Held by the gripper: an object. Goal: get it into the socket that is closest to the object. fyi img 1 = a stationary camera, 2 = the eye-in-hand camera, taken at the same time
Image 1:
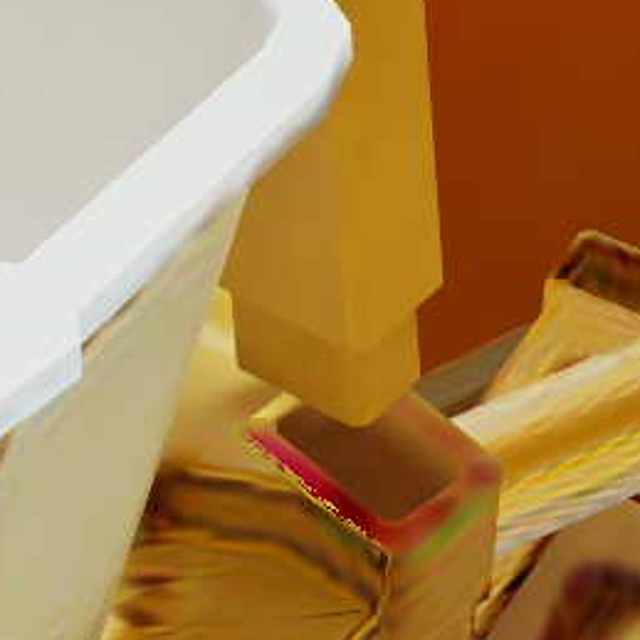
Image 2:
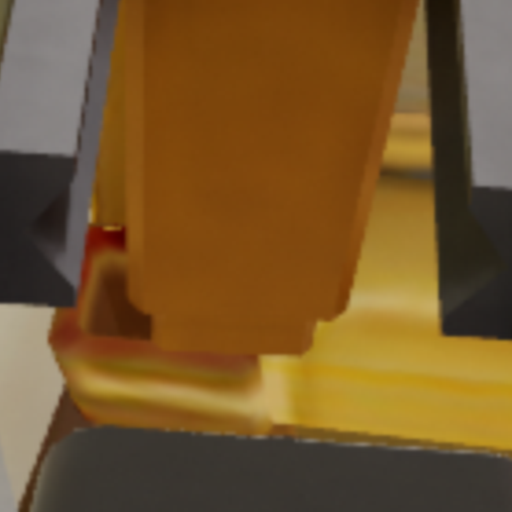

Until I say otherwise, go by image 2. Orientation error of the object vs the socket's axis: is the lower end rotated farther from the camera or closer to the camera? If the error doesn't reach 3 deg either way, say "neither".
neither

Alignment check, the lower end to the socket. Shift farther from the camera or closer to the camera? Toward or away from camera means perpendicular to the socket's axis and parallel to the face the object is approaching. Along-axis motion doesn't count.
farther

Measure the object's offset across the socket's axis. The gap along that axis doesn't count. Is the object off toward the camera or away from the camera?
toward the camera

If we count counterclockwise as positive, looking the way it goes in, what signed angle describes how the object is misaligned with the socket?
8°

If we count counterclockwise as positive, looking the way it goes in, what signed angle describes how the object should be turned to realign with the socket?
-8°

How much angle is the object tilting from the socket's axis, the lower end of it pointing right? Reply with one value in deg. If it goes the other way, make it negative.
-8

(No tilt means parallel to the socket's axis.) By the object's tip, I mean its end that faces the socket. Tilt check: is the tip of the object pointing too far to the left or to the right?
left
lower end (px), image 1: (327, 367)
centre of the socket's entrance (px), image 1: (369, 448)
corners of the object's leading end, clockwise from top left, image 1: (229, 363), (295, 305), (427, 371), (361, 431)
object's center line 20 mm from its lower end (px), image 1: (319, 271)
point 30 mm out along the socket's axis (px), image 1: (378, 316)
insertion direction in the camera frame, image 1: [-0.01, 0.64, 0.77]
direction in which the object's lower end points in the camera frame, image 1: [0.09, 0.71, 0.70]
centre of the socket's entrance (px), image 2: (163, 297)
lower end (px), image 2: (233, 309)
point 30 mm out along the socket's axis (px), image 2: (138, 208)
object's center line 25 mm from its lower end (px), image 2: (240, 237)
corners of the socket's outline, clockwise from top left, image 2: (95, 245), (250, 260), (234, 351), (74, 333)
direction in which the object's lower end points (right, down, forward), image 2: [-0.05, 0.48, 0.87]
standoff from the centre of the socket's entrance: 4.9 mm
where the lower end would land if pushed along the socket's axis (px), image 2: (235, 322)
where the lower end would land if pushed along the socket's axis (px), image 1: (326, 388)
